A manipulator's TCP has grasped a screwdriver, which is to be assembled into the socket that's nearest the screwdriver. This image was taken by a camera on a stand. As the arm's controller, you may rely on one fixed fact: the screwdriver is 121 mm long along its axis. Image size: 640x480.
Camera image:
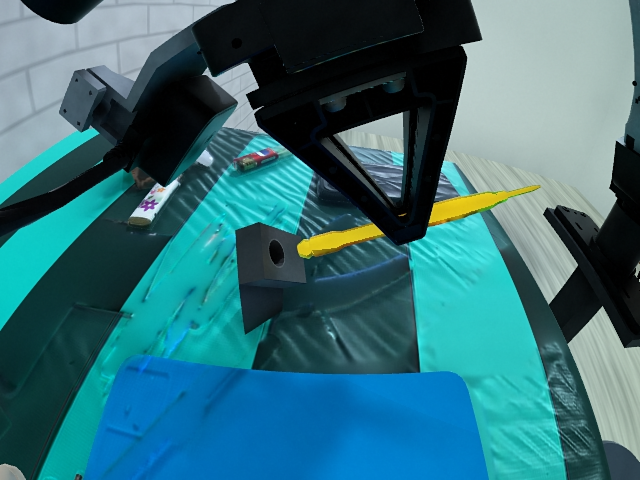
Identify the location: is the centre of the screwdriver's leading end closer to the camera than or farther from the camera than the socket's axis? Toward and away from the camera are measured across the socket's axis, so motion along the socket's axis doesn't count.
farther
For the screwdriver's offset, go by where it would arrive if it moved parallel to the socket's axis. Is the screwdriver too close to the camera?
No.
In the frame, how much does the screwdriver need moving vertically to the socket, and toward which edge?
2 mm, toward the top edge
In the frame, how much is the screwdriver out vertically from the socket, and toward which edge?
2 mm, toward the bottom edge
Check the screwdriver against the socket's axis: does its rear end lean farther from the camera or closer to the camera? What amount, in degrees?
farther, 14°
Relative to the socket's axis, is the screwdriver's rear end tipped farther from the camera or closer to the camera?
farther
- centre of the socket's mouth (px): (276, 253)
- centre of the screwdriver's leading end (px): (299, 250)
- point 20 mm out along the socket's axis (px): (313, 243)
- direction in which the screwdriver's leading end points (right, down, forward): [-0.95, 0.25, 0.20]
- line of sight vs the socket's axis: 56°
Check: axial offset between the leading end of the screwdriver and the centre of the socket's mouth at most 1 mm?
no
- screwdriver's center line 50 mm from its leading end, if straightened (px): (403, 223)
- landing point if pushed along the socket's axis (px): (282, 255)
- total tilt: 14°
